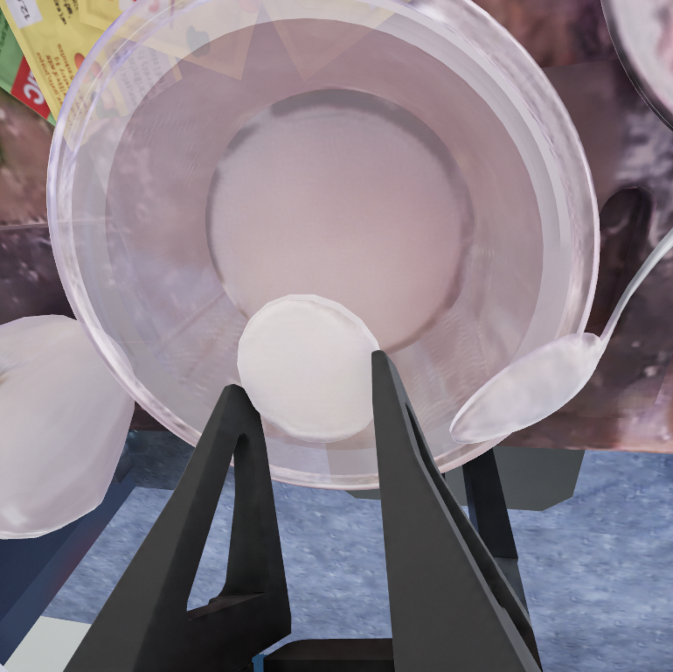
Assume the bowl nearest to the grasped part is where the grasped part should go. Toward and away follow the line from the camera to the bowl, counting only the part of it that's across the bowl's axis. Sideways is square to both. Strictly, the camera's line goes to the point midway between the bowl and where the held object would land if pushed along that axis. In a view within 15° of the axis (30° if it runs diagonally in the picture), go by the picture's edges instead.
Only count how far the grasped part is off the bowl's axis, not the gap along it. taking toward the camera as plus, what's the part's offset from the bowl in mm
-11.2 mm
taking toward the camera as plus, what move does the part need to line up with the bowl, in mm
+11.2 mm
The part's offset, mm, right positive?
12.3 mm
